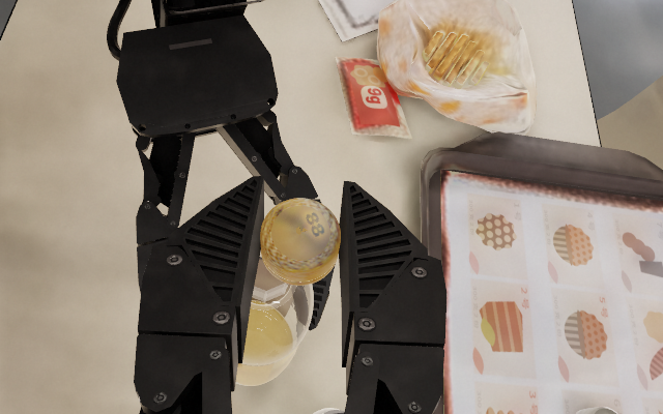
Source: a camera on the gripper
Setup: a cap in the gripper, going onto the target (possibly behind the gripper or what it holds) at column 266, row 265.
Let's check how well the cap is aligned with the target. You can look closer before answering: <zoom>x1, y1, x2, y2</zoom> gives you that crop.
<zoom>220, 170, 400, 350</zoom>
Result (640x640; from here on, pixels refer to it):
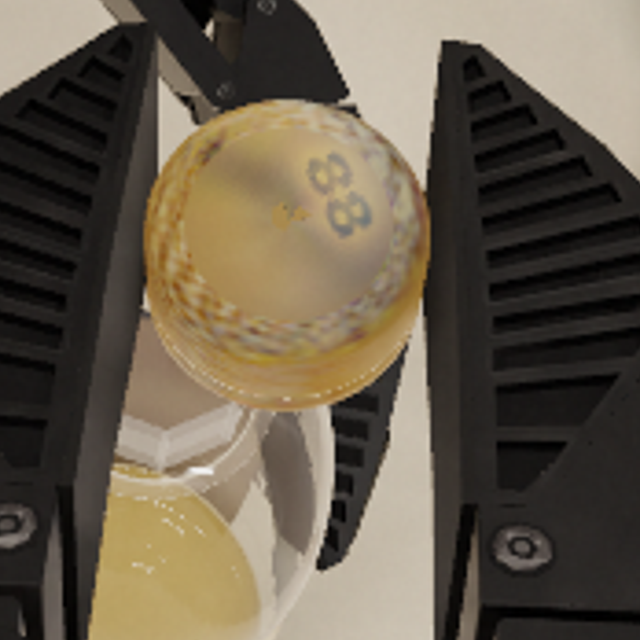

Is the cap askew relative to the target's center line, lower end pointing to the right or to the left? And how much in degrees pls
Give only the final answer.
Right, 5 degrees

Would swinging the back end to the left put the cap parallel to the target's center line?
No

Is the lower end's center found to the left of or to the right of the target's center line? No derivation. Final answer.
Right
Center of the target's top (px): (165, 341)
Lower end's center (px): (284, 280)
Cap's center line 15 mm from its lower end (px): (288, 228)
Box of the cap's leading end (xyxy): [146, 156, 421, 412]
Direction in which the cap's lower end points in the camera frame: [-0.08, 0.43, 0.90]
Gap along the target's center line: 23.7 mm
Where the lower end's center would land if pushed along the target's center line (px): (263, 348)
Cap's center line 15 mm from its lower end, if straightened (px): (300, 229)
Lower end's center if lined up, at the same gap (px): (177, 271)
